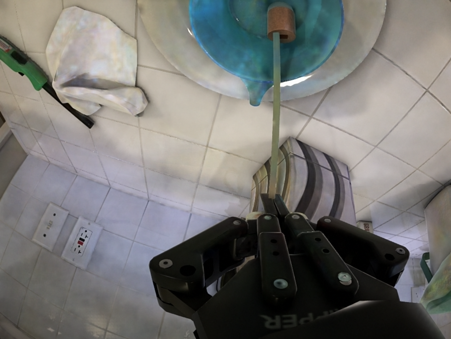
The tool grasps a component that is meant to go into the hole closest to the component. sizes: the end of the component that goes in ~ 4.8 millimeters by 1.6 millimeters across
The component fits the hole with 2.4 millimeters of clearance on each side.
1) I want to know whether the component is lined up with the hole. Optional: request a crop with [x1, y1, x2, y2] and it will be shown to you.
[220, 0, 320, 100]
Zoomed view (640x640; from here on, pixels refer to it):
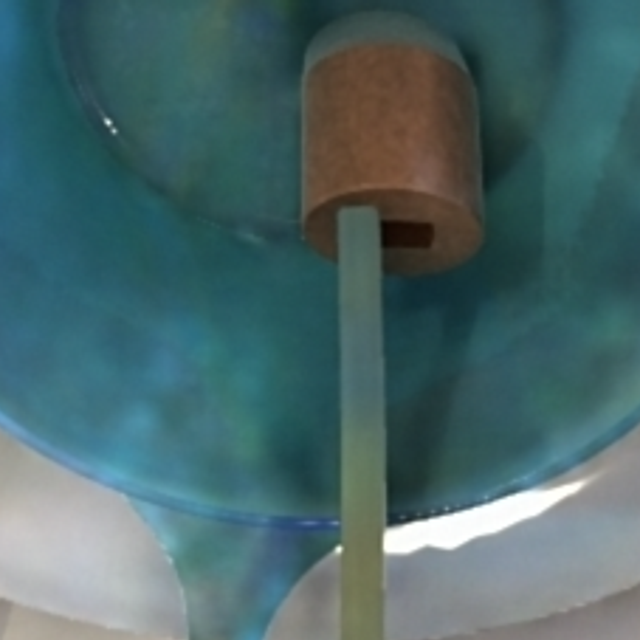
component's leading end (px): (358, 209)
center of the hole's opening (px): (392, 234)
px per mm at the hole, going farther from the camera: 4.2
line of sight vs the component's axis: 65.5 degrees
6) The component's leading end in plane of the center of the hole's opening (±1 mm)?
yes
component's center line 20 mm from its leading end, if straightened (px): (358, 361)
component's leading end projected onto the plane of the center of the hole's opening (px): (358, 204)
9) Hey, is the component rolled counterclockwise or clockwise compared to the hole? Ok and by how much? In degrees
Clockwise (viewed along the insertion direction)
Unclear from this view: somewhere between 19.0 degrees clockwise and 12.0 degrees counterclockwise. A closer look or another angle would help.
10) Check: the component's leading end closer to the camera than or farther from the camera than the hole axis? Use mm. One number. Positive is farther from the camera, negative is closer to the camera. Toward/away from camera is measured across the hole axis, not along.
-7
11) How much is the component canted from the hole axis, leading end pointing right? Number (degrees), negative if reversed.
-0.9
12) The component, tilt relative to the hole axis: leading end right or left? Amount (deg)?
0.9 degrees left
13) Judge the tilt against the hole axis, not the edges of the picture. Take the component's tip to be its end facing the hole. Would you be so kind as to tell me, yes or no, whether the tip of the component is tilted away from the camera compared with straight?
No
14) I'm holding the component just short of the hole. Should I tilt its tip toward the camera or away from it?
Away from the camera.
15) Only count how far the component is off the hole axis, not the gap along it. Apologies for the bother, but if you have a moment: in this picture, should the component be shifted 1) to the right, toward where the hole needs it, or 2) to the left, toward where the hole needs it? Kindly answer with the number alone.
1
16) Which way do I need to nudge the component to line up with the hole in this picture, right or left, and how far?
Right, 4 mm
